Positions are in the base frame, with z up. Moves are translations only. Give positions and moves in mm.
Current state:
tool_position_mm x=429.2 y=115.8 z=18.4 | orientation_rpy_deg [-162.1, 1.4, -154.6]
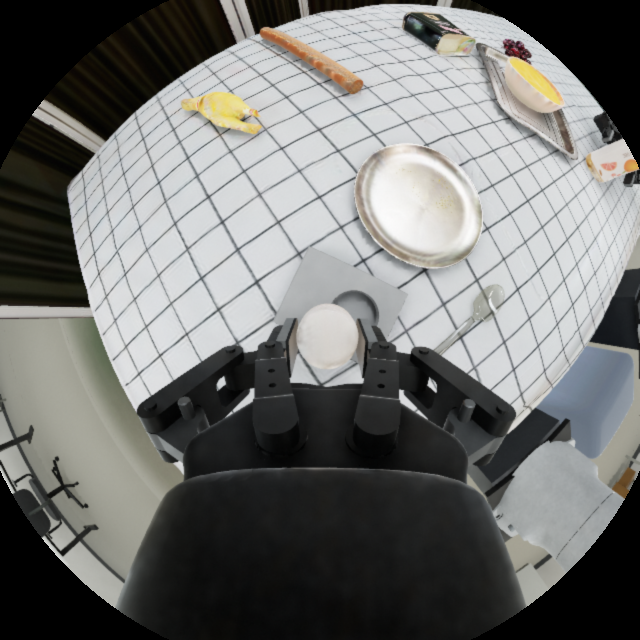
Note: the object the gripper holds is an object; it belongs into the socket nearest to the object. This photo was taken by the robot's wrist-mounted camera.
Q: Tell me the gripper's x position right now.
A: 429.2

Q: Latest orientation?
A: [-162.1, 1.4, -154.6]
